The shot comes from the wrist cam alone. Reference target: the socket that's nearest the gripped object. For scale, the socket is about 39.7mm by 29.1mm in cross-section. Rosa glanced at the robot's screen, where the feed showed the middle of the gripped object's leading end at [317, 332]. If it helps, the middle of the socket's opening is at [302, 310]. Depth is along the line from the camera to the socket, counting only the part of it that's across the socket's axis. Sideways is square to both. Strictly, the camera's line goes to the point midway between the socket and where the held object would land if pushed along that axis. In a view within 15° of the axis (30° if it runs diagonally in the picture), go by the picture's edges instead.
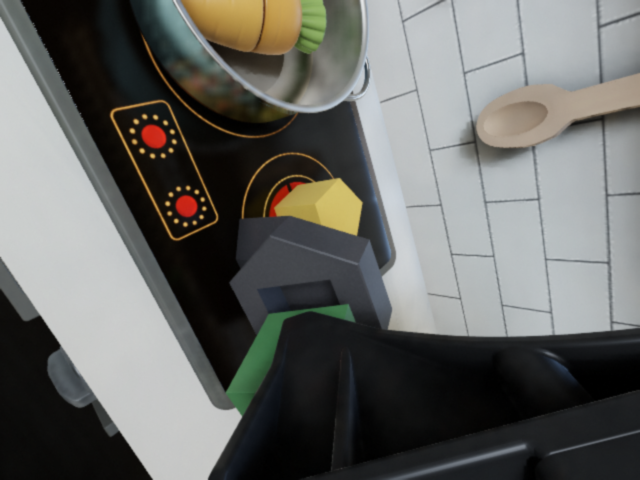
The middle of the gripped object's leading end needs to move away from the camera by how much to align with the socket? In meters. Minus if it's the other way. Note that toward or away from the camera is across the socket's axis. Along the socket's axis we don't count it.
0.007
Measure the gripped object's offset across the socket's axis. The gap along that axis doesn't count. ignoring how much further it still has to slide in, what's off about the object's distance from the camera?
it's too close
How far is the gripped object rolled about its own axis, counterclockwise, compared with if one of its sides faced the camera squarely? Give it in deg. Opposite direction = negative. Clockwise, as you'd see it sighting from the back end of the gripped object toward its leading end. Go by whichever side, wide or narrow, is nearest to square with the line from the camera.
35
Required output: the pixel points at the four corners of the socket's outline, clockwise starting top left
[256, 289], [330, 279], [350, 332], [279, 335]
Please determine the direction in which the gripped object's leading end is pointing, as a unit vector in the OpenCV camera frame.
[0.25, -0.50, 0.83]
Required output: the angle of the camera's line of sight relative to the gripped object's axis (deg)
48°
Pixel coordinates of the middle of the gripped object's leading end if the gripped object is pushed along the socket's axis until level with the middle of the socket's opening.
[327, 311]
